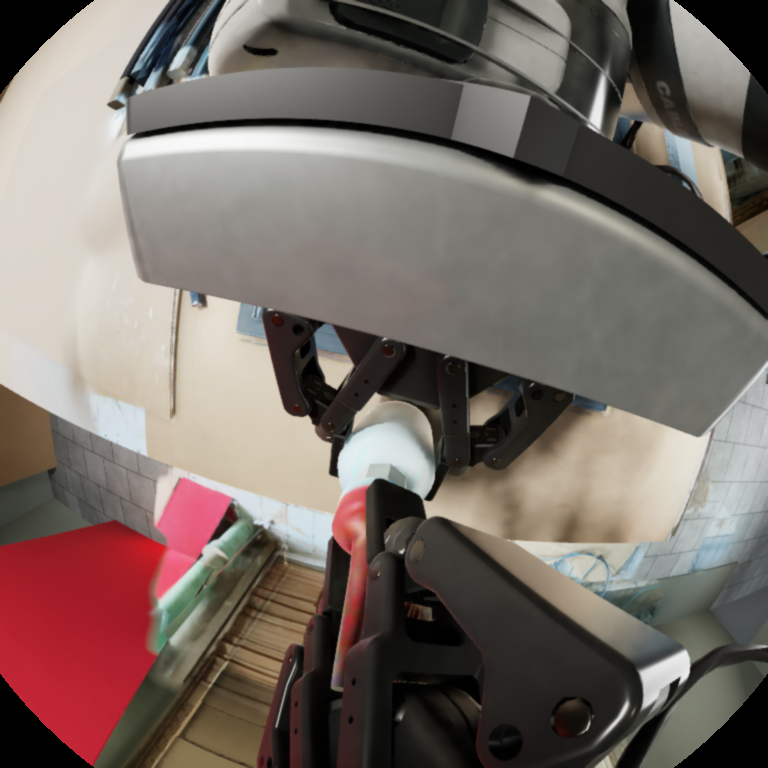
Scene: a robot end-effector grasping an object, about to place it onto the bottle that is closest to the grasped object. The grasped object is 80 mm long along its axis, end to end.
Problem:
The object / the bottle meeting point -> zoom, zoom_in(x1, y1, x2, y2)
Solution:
zoom_in(170, 400, 470, 700)
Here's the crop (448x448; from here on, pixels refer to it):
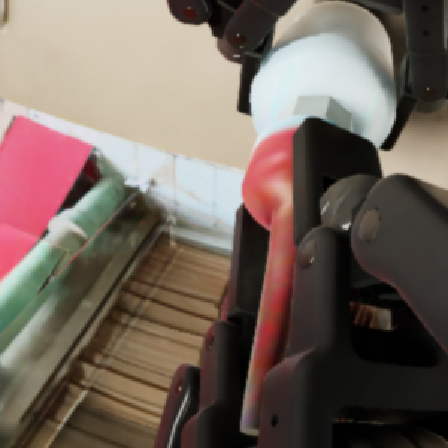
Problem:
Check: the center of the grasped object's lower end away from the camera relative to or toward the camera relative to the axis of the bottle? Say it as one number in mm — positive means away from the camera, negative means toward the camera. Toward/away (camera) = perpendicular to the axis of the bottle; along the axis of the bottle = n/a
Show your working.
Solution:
Leading end at (306, 159), bottle at (311, 151)
Gap along the axis ≈ 8.8 mm
Pushed straight on, it lands at (309, 144)
Its miss has a component of 5.8 px toward the camera
Scale that way ≈ 2.85 px/mm
Offset = 5.8 / 2.85 = 2.0 mm
Final answer: -2.0
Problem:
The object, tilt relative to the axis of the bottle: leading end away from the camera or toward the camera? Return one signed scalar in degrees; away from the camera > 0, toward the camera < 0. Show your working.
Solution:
If it were straight, the object would be seen about 31° from end-on
It's seen about 39° from end-on
Its tail end leans 39 - 31 = 8° away from the camera, so its leading end points toward the camera
Final answer: -8
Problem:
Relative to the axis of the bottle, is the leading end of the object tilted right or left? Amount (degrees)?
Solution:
left, 2 degrees
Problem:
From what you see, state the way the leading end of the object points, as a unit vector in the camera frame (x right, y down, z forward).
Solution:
[0.09, -0.30, 0.95]
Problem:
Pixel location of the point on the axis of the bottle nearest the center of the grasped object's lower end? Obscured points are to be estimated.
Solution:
(307, 166)
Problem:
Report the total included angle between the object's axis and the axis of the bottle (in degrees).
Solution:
8 degrees
